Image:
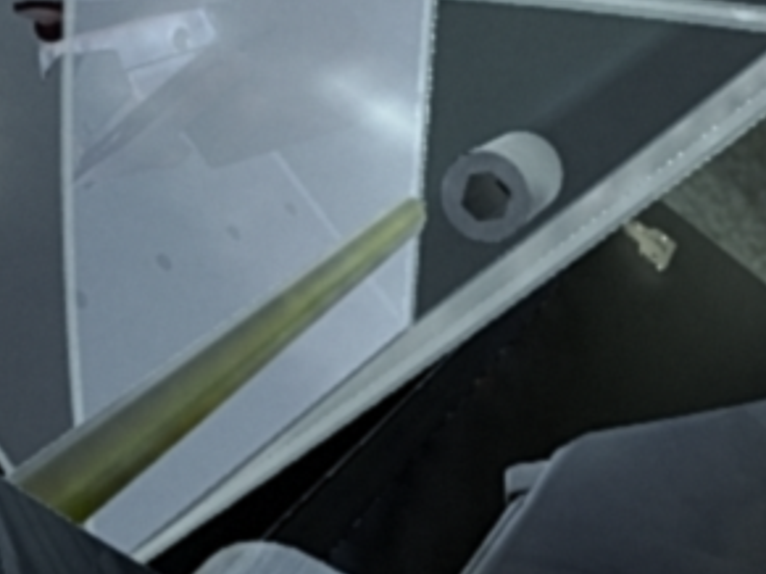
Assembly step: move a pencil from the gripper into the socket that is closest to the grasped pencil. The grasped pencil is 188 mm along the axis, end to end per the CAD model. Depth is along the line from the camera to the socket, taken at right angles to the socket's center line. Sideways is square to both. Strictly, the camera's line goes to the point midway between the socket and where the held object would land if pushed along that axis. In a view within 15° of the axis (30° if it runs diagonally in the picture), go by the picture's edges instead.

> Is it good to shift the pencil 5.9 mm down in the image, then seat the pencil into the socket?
Not yet. Tilt the pencil's tail end 3° up in the image and 3° farther from the camera, pivoting on its leading end. Then make that move, and guide it straight in.

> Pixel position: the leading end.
(424, 202)

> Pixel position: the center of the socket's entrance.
(484, 196)

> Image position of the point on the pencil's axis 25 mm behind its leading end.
(386, 231)

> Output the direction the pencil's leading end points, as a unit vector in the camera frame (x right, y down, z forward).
[0.25, -0.22, 0.94]

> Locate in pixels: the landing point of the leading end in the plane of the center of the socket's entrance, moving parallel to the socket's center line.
(472, 176)
